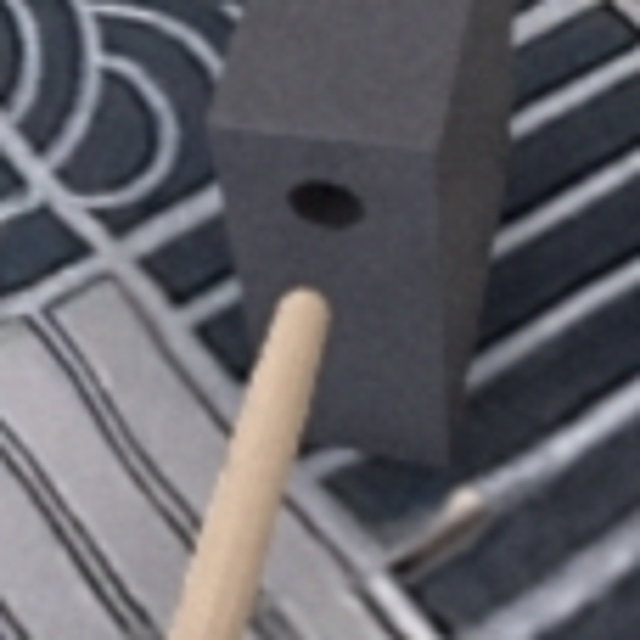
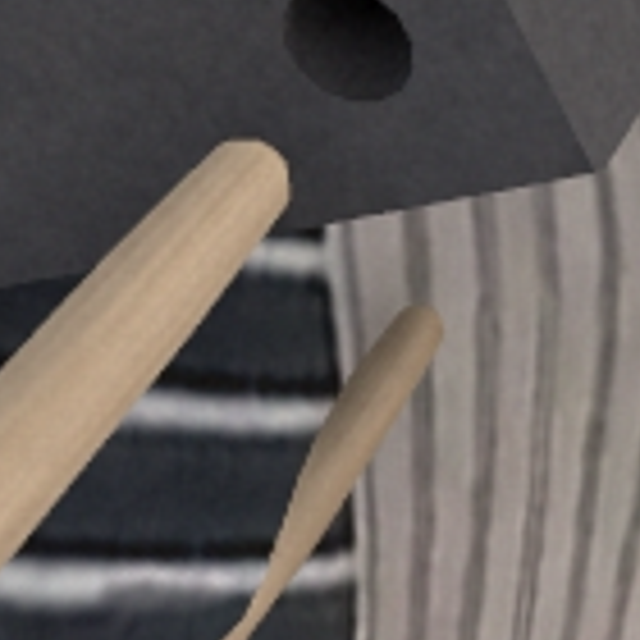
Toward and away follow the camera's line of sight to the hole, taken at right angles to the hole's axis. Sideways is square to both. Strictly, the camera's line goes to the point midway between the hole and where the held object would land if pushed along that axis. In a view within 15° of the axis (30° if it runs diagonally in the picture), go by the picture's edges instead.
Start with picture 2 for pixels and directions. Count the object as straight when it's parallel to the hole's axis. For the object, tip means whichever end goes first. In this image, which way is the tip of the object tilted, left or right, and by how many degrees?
Right, 2.8 degrees
